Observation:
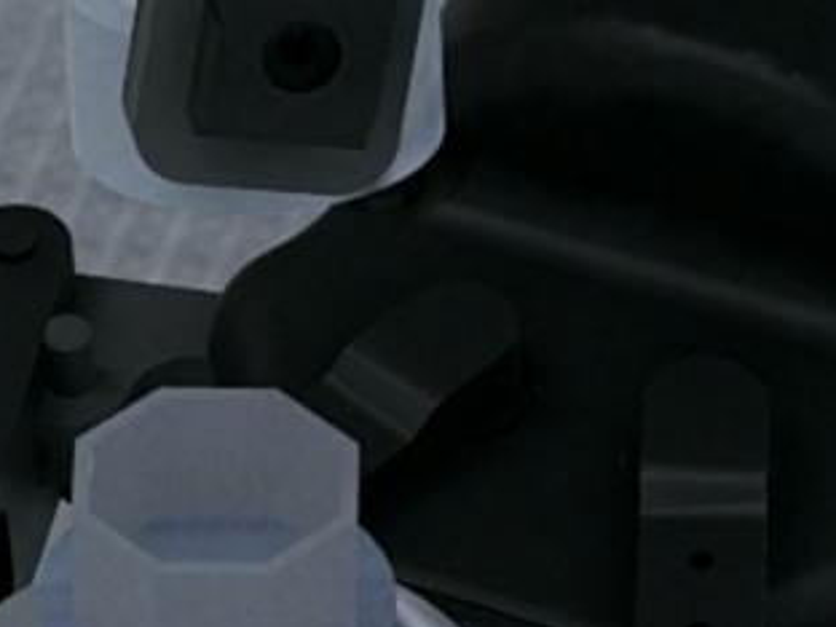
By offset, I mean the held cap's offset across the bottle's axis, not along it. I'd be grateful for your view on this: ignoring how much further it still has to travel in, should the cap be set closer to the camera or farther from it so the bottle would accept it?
closer
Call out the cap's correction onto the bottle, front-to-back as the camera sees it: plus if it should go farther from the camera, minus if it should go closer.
-14.0 mm
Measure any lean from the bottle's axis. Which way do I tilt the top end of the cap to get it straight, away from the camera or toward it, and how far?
Toward the camera, 13 degrees
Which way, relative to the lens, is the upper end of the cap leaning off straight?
Away from the lens
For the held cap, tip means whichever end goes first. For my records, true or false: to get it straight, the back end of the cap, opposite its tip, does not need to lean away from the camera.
True
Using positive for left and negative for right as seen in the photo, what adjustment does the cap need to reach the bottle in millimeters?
+3.4 mm
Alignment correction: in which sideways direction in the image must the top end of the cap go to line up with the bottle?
Right
